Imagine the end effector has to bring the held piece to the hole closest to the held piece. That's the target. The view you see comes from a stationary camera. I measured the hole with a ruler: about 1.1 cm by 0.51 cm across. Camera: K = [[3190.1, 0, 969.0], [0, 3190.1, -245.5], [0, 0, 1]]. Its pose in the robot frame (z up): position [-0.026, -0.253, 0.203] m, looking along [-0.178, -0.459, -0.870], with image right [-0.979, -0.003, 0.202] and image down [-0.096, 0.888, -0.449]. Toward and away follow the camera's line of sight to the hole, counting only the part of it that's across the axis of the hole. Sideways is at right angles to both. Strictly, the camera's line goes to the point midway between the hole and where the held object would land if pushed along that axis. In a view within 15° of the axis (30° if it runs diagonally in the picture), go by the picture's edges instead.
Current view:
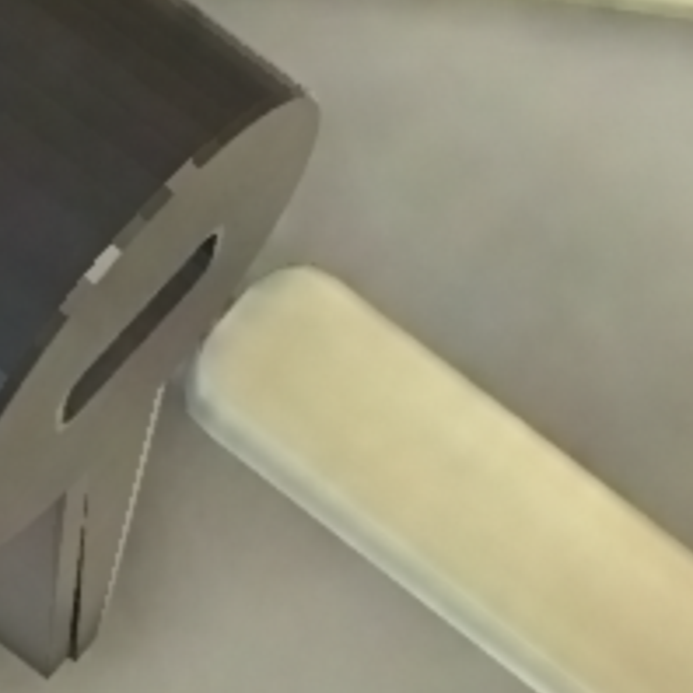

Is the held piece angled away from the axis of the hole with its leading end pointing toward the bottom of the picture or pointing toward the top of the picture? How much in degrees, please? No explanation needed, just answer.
1° up
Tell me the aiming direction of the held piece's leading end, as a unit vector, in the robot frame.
[0.83, -0.55, 0.10]
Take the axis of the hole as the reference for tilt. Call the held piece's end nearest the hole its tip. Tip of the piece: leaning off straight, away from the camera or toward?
Toward
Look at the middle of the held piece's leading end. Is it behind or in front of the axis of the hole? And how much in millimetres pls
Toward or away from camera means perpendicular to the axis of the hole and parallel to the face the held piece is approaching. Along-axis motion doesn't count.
1.7 mm in front
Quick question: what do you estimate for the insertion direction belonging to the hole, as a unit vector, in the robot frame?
[0.83, -0.55, 0.00]
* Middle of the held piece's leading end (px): (226, 317)
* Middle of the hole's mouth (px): (141, 327)
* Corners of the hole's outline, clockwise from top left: (219, 224), (210, 267), (61, 432), (66, 391)
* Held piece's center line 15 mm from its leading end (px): (473, 510)
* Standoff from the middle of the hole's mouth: 3.3 mm
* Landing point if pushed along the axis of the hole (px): (171, 277)
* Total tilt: 6°
